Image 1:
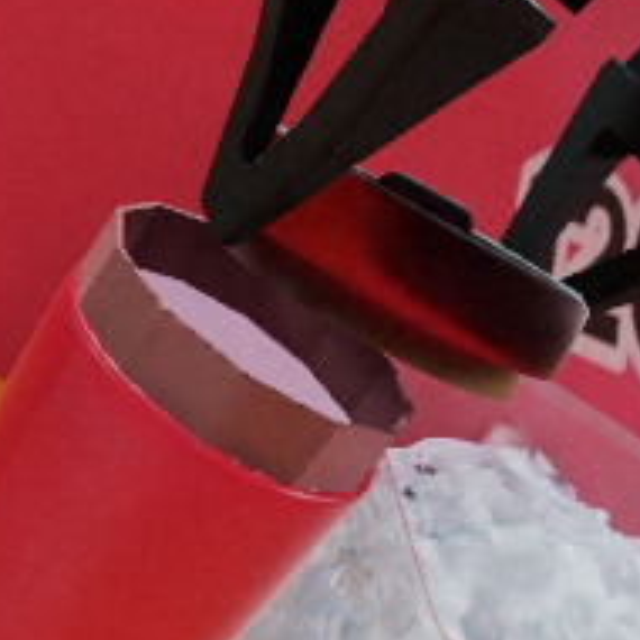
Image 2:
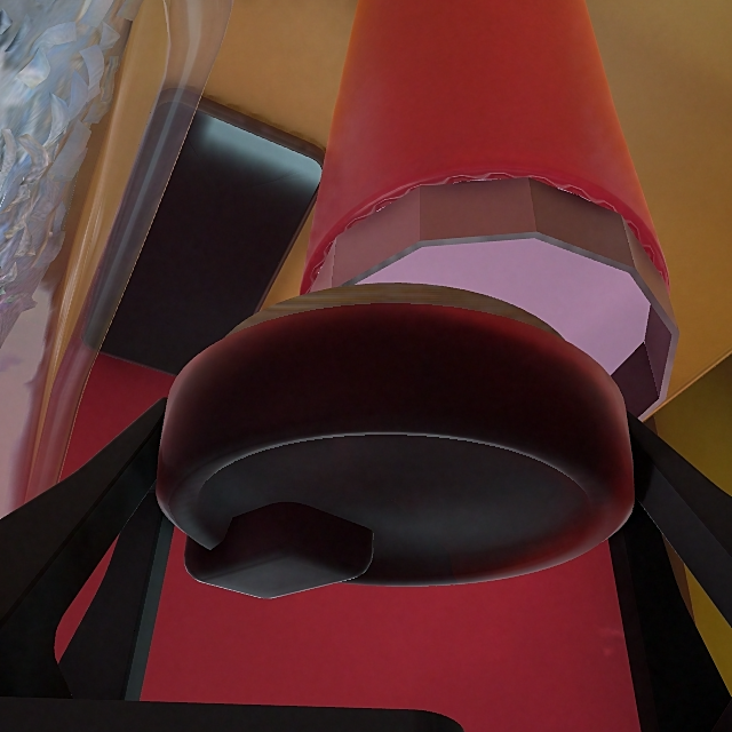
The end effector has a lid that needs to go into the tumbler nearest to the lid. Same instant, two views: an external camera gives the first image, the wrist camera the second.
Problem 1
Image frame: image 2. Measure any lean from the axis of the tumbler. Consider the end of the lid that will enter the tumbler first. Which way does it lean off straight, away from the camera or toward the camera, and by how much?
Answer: Toward the camera, 11°
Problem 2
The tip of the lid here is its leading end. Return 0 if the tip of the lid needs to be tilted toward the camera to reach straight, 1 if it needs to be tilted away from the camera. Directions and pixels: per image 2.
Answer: 1
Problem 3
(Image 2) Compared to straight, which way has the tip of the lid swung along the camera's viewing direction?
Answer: Toward the camera
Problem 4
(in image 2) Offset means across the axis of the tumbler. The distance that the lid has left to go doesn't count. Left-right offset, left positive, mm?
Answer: 18.2 mm
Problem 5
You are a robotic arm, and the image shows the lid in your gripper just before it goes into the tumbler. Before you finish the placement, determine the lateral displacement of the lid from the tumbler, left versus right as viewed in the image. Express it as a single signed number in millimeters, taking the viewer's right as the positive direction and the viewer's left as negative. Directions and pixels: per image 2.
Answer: -18.2 mm
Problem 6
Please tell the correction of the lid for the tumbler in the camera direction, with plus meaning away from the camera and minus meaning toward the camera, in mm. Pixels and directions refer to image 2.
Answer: +7.5 mm
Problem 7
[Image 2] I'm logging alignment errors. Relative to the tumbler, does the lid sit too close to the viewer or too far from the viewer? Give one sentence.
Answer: It sits too close to the viewer.
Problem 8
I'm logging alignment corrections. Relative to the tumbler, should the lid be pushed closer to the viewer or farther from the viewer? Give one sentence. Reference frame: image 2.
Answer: It should be pushed farther from the viewer.
